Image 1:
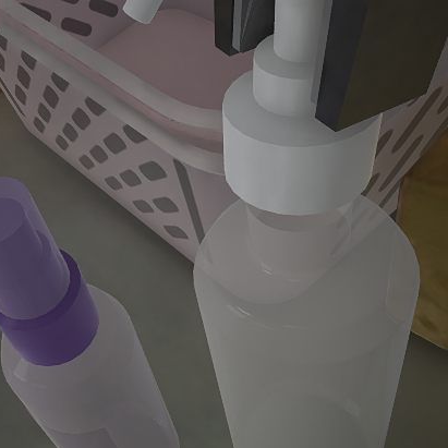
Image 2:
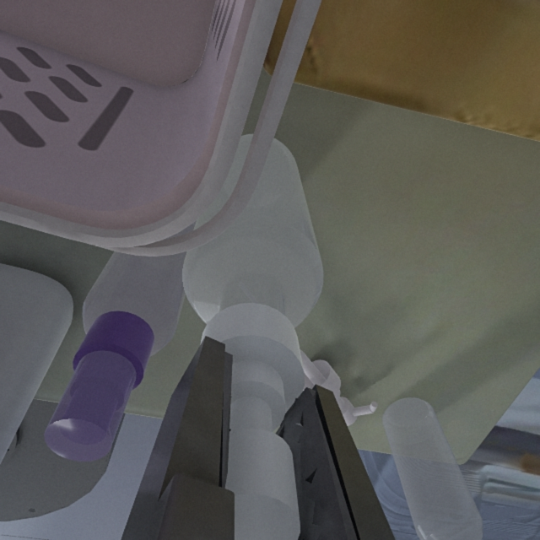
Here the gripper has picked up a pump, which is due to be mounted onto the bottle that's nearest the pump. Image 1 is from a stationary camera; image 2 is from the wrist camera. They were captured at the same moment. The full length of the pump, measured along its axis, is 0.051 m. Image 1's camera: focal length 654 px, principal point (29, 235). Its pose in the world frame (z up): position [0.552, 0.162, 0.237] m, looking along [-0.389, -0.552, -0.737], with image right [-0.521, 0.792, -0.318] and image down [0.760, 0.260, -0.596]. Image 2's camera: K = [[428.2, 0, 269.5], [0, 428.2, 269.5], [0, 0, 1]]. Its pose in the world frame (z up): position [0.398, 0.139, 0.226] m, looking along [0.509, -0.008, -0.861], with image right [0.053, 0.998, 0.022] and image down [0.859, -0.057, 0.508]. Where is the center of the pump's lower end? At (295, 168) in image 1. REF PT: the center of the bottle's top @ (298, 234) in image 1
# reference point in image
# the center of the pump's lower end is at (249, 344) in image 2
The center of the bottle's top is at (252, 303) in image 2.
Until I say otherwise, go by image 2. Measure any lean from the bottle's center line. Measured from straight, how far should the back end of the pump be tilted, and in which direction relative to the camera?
6°, away from the camera

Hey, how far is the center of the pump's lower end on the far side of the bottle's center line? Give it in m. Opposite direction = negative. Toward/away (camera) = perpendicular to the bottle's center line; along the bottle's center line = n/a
0.000

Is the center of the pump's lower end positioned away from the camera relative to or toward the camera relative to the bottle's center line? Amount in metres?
0.000 m

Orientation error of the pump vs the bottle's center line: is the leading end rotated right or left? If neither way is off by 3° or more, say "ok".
ok

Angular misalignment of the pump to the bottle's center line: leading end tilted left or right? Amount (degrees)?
1° right
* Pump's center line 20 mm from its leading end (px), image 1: (297, 77)
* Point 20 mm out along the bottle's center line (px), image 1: (297, 168)
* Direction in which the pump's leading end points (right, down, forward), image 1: [0.26, 0.67, 0.69]
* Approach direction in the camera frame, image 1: [0.32, 0.60, 0.74]
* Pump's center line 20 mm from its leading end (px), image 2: (247, 398)
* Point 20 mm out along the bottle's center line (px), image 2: (251, 348)
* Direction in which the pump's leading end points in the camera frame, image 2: [-0.01, -0.41, 0.91]
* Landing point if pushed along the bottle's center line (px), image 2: (251, 301)
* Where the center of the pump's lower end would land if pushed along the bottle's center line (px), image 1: (297, 231)
